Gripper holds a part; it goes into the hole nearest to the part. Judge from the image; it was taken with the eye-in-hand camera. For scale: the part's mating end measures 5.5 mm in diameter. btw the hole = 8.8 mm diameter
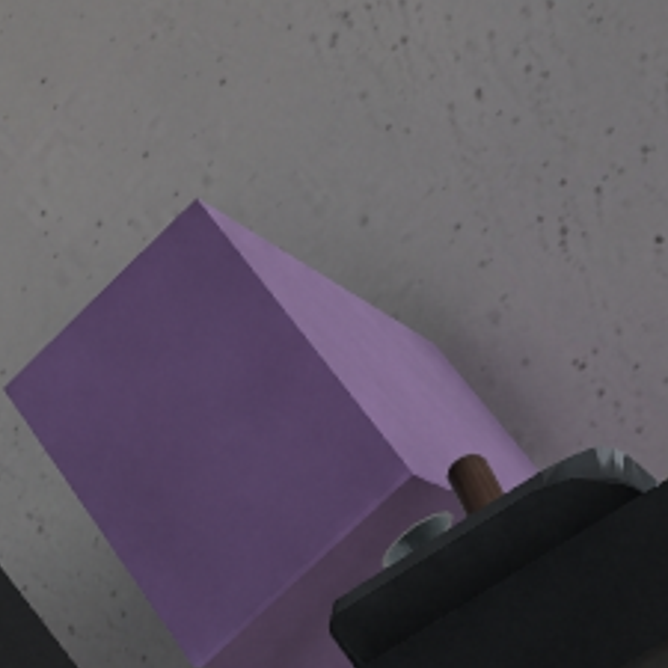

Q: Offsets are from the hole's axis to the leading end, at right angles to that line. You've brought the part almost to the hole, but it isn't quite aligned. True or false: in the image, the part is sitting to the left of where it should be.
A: False
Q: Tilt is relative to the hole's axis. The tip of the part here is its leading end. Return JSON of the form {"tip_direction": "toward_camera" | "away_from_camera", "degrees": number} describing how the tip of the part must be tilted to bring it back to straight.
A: {"tip_direction": "toward_camera", "degrees": 9}
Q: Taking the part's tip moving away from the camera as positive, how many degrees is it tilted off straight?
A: 9°
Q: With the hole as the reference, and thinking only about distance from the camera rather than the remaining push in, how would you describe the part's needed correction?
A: Further from the camera
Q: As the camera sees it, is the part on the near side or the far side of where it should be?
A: the near side
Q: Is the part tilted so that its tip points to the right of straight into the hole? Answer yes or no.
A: yes
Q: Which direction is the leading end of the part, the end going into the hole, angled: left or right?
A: right
